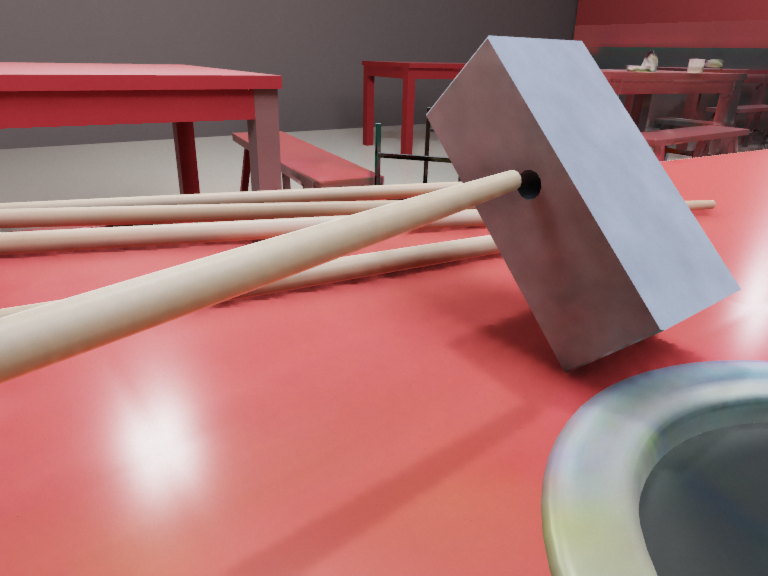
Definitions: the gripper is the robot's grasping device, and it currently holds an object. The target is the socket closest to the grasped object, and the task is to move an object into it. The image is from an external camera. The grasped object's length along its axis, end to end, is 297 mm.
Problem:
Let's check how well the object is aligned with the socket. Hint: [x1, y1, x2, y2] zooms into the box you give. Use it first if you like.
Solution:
[410, 110, 600, 300]
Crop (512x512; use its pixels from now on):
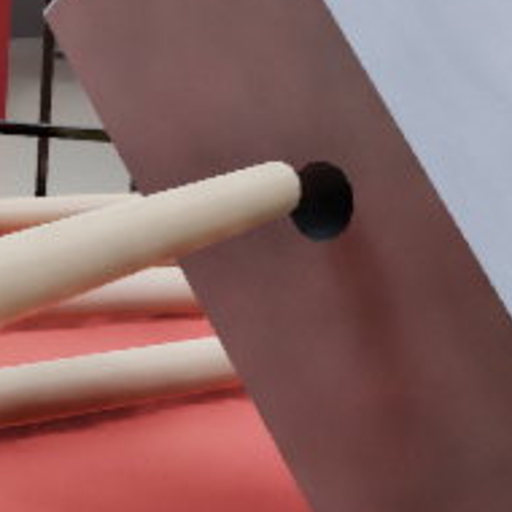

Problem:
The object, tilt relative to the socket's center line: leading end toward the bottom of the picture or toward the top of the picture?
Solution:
up

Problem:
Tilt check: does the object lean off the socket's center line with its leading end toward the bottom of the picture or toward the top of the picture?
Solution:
up

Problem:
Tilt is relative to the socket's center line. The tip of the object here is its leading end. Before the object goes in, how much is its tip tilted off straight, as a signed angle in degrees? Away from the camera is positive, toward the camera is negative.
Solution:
+3°

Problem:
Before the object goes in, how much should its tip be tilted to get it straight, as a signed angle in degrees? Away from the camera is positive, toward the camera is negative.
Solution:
-3°

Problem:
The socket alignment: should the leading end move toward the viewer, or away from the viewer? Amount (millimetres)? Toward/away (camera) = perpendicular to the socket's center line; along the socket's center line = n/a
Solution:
1.1 mm away

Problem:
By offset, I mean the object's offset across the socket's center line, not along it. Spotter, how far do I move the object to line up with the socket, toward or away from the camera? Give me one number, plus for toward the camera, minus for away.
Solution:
-1.1 mm

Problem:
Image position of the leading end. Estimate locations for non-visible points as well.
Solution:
(281, 187)

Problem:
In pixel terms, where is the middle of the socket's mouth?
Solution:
(320, 201)

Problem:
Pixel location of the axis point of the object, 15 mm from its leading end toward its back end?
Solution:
(158, 228)

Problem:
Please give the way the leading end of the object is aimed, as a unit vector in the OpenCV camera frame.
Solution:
[0.73, -0.31, 0.61]

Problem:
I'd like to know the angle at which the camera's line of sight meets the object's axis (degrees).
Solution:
37

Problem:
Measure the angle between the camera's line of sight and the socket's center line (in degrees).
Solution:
38

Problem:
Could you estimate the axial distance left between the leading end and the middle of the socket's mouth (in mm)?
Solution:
5.8

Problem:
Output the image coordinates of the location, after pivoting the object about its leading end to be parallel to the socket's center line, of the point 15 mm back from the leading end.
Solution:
(147, 209)

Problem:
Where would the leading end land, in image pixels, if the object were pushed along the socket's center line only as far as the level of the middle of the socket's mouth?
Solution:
(328, 179)

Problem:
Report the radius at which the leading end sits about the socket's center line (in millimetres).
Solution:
2.0
